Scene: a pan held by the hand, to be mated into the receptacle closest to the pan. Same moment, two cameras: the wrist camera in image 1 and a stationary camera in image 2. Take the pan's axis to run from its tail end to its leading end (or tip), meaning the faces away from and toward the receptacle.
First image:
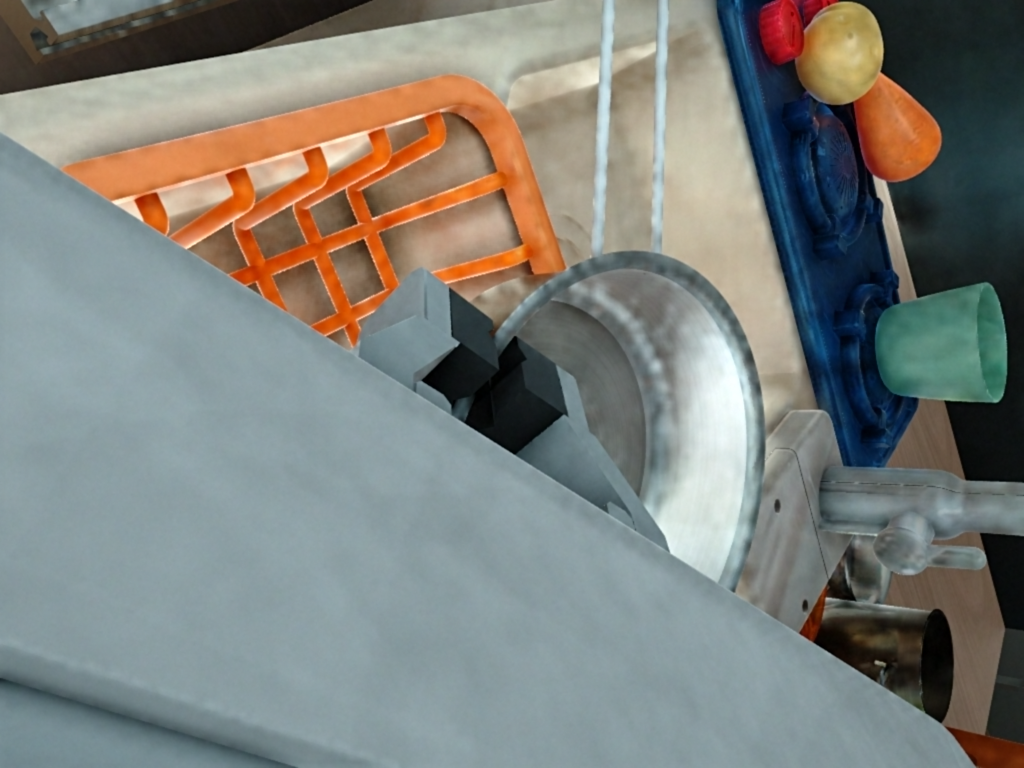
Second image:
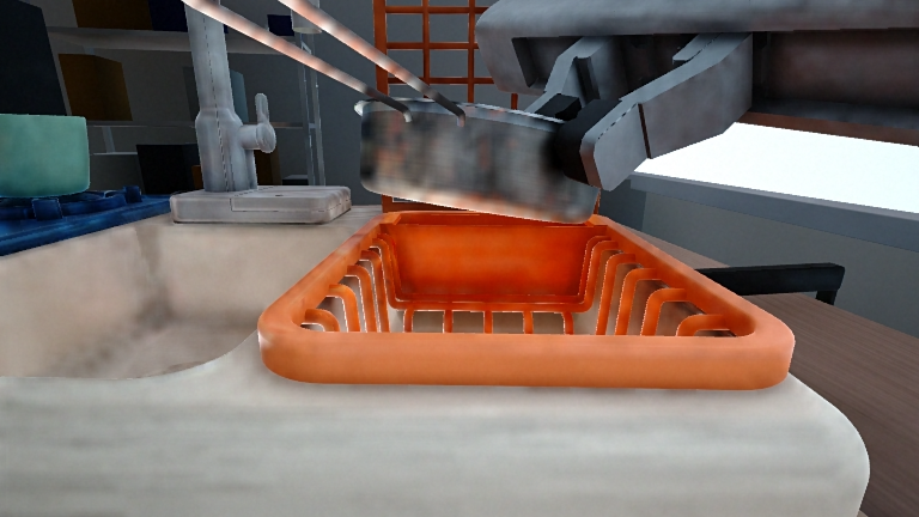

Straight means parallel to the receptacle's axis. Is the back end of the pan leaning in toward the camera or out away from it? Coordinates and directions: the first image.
toward
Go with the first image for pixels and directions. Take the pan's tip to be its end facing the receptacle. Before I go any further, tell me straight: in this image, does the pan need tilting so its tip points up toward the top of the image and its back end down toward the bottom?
No
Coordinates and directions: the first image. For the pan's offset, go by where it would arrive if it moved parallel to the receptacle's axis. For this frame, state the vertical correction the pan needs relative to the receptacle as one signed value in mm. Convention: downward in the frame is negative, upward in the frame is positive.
+2.1 mm
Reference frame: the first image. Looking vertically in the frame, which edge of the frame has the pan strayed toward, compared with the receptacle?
The bottom edge
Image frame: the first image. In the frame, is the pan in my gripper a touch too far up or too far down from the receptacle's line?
down
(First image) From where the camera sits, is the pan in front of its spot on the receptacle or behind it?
behind
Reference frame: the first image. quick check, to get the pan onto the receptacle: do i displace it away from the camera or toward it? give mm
toward the camera, 12.5 mm
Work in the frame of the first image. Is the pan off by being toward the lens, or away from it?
Away from the lens, 12.5 mm.
